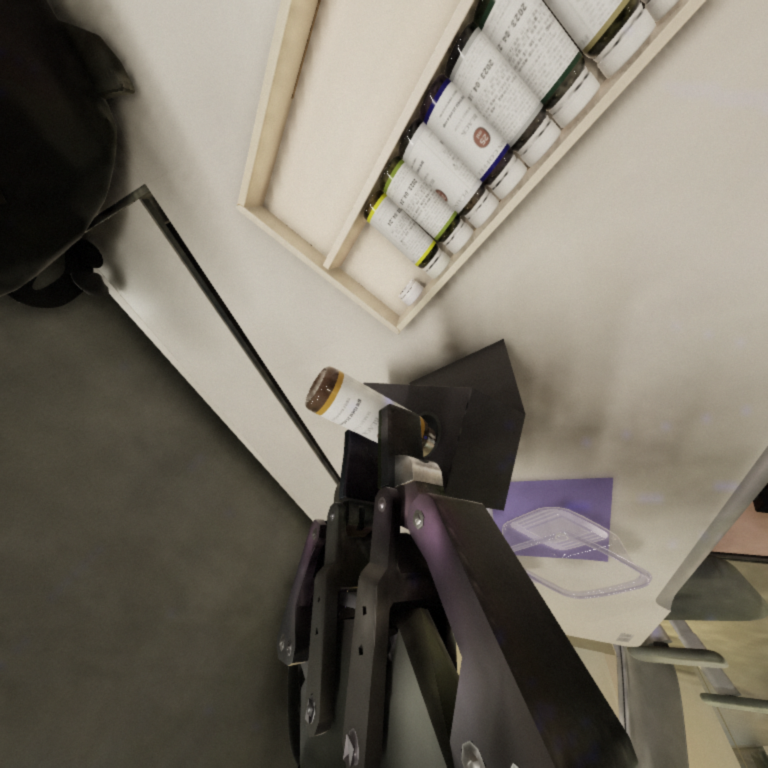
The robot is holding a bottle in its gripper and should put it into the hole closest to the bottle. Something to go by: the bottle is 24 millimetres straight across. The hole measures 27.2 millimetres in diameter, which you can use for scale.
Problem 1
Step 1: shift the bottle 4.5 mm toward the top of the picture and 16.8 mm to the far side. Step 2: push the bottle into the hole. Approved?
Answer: No. Swing the bottle's rear end 9° toward the bottom of the picture and 5° to the near side, pivoting on its leading end. Then make that move, and slide it straight in.
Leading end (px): [424, 442]
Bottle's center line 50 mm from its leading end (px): [353, 405]
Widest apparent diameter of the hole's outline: 41 px
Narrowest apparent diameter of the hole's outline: 27 px
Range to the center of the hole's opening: 17.9 cm
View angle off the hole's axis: 49°
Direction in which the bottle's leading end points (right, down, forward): [0.79, 0.47, 0.39]
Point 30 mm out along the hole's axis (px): [387, 422]
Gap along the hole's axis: 11.9 mm
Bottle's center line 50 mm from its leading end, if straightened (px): [351, 420]
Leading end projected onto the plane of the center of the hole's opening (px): [438, 446]
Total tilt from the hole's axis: 10°
